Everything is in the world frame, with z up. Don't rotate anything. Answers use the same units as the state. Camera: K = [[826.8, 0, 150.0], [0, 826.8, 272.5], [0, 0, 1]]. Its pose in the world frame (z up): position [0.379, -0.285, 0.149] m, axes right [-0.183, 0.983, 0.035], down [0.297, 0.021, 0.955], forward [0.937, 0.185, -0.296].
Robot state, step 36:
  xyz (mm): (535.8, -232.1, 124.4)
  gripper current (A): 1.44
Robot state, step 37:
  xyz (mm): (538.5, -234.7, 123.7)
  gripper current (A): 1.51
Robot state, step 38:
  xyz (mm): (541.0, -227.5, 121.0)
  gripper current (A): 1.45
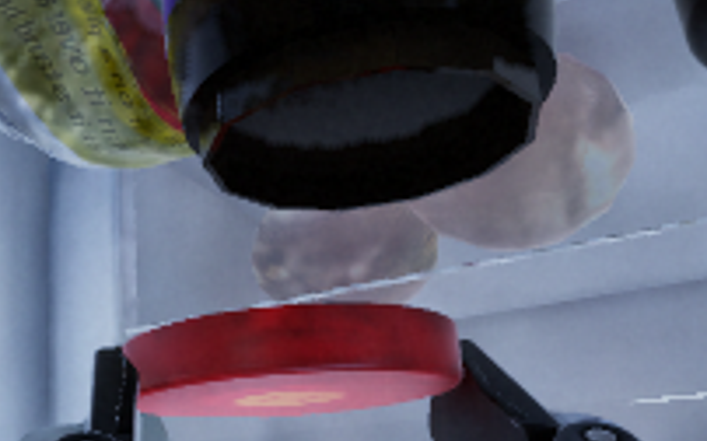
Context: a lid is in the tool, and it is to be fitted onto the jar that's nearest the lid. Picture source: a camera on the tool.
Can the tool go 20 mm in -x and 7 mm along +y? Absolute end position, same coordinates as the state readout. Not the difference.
(521.0, -220.5, 121.0)

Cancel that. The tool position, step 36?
(535.8, -232.1, 124.4)
